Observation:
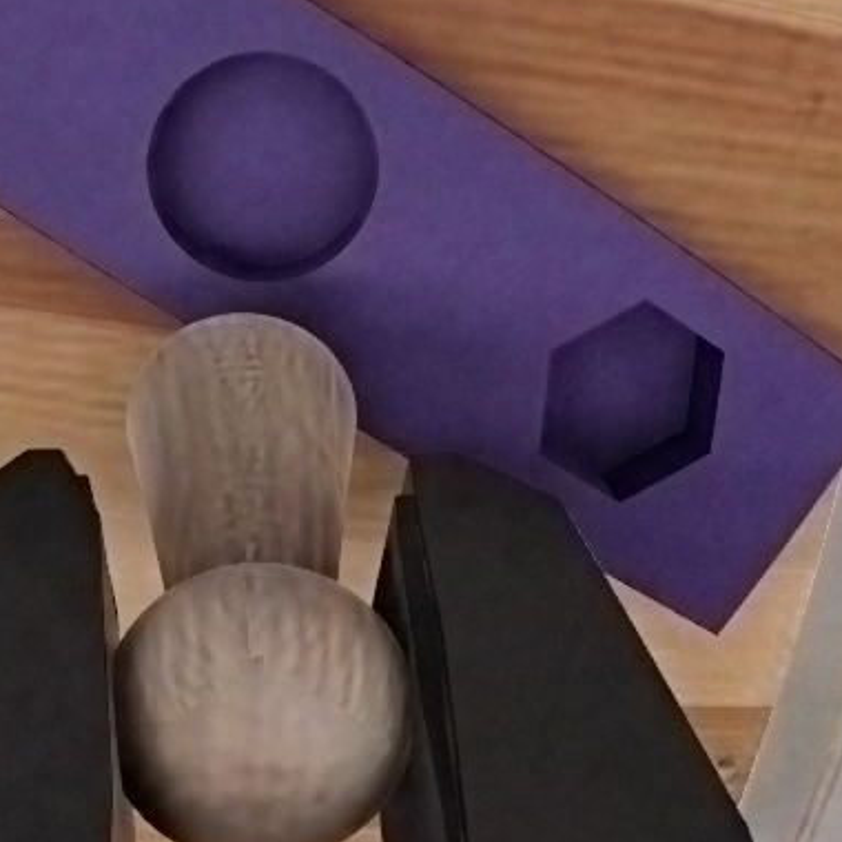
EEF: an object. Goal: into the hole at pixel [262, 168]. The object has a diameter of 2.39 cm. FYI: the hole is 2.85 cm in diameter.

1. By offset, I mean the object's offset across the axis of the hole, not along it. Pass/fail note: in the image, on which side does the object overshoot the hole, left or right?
Left
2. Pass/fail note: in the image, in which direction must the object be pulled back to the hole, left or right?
Right
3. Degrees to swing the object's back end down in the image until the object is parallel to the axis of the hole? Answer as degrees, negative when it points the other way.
-4
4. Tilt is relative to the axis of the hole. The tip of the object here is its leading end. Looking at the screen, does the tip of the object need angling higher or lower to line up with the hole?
Lower
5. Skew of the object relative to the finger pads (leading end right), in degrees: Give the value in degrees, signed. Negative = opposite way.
+2
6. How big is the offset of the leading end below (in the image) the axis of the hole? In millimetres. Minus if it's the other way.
+23.5
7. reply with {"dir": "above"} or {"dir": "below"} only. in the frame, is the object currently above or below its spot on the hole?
{"dir": "below"}
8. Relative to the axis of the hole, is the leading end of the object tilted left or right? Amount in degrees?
Left, 2°
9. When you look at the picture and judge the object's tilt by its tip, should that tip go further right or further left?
The tip should go further right.
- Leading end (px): (241,419)
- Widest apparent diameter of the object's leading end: 229 px
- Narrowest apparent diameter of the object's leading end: 208 px
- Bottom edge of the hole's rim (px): (262,282)
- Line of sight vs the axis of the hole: 6°
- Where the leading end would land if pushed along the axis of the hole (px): (245,353)
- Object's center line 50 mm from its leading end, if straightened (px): (225,671)
